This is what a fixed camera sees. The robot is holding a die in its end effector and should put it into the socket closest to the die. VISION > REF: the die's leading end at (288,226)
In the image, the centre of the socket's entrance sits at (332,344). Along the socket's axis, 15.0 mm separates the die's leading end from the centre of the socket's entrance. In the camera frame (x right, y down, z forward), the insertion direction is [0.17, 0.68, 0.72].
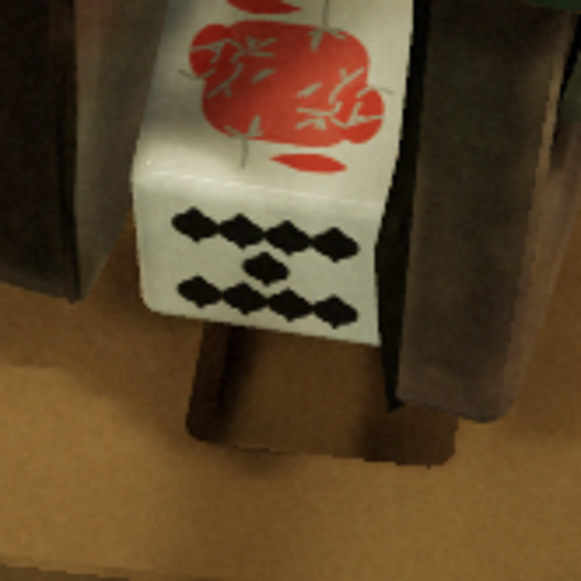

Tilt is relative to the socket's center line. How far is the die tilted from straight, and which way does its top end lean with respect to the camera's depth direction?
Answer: 5 degrees, top end toward the camera

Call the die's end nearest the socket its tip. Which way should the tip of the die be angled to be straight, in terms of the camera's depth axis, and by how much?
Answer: Toward the camera, 5°

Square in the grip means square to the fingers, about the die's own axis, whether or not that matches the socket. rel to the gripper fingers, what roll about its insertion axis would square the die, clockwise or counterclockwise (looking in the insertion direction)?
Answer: clockwise

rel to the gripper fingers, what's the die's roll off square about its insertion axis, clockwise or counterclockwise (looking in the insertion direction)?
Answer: counterclockwise

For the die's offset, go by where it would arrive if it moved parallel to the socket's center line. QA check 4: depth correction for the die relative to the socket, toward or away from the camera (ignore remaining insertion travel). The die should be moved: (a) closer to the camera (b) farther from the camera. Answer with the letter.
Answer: b

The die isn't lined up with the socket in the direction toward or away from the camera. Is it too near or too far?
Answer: Too near

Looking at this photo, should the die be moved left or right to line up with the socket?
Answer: It should be moved right.

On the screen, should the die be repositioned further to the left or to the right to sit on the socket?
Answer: It should be repositioned further to the right.
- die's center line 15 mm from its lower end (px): (282,88)
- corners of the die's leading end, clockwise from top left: (185,105), (434,136), (398,356), (138,320)
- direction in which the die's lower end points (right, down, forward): [0.13, 0.61, 0.78]
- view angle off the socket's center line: 36°
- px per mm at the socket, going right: 15.3
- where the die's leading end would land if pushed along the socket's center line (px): (303,366)
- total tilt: 6°
